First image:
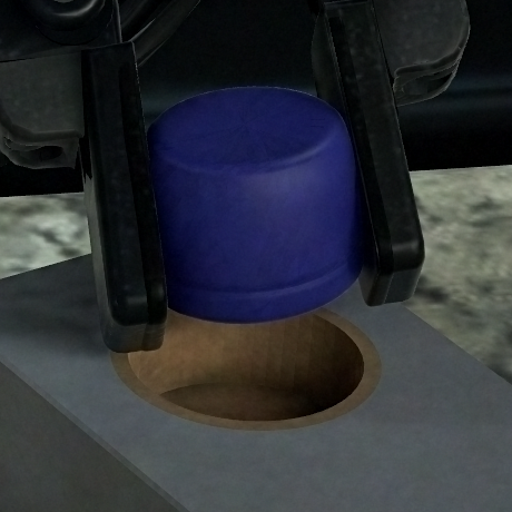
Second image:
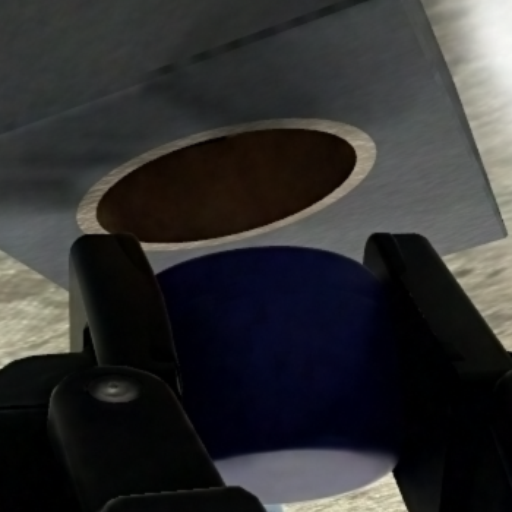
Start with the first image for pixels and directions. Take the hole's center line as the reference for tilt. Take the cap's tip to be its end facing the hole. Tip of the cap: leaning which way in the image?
Right
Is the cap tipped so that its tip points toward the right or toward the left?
Its tip points toward the right.
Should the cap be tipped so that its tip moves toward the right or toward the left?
Its tip should move toward the left.
